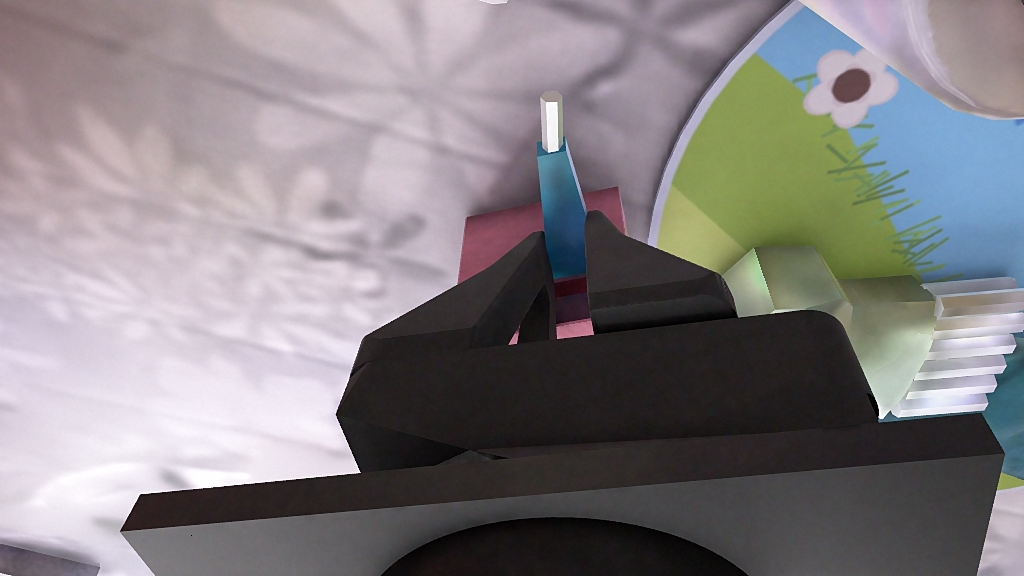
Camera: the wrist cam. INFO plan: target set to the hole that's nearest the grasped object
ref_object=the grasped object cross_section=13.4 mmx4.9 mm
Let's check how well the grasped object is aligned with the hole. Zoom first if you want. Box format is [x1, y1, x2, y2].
[470, 70, 730, 330]
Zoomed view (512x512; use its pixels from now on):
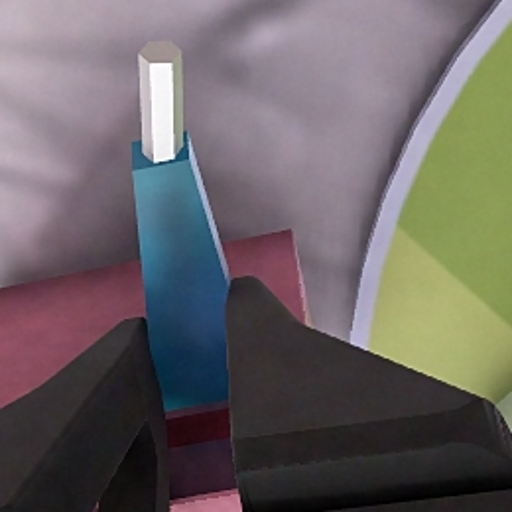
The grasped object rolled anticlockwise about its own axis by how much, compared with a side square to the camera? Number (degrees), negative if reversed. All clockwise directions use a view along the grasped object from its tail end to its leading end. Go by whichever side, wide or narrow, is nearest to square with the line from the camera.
-5
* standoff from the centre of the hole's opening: 2.3 mm
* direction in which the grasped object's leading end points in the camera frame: [0.18, 0.65, 0.74]
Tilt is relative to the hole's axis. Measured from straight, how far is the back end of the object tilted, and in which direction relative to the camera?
10°, toward the camera
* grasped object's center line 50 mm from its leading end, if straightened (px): (111, 40)
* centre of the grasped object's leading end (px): (207, 392)
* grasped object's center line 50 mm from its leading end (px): (150, 72)
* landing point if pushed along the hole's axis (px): (210, 406)
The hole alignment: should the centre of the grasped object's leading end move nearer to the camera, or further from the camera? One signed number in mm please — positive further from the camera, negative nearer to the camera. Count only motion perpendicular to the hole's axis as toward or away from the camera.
-3.8
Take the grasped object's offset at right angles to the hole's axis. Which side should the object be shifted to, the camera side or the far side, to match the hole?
The camera side, 3.8 mm.
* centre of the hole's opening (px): (214, 425)
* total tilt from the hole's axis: 10 deg
